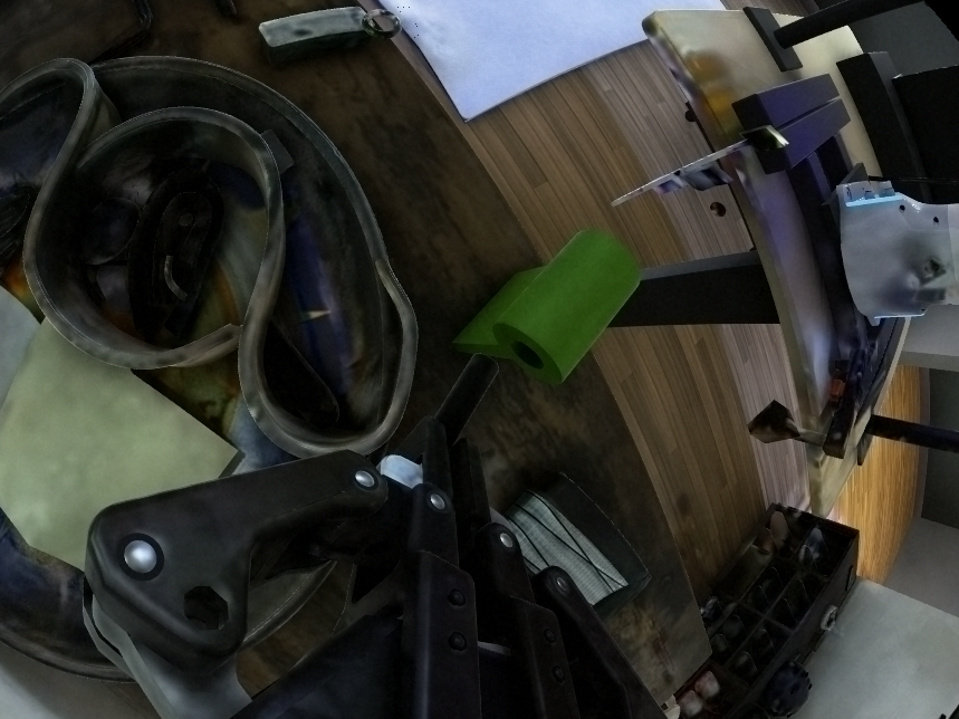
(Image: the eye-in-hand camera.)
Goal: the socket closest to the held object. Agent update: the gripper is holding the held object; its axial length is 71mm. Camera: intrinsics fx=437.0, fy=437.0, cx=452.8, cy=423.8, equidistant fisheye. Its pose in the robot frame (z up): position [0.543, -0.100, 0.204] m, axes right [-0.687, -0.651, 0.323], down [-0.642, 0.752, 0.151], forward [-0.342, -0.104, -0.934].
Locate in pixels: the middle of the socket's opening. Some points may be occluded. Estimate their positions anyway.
(526, 354)

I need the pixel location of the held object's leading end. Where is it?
(488, 359)

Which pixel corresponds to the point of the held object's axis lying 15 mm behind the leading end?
(464, 396)

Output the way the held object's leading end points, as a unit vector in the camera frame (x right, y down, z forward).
[0.53, -0.85, 0.07]

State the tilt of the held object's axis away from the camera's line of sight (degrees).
76 deg

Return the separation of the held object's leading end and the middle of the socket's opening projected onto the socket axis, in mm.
11 mm

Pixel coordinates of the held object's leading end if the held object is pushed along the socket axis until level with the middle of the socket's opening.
(508, 335)

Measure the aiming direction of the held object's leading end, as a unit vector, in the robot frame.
[0.16, -0.99, -0.03]

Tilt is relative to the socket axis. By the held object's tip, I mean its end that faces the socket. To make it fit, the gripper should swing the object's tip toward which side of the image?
Right

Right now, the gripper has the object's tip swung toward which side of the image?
Left

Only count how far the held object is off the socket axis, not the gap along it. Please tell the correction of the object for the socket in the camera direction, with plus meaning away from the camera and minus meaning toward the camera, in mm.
+3 mm

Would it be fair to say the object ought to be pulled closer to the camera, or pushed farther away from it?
pushed

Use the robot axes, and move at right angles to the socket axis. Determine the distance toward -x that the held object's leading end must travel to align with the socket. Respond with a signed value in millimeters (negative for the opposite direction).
9

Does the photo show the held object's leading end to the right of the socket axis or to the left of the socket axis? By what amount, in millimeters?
Left, 9 mm
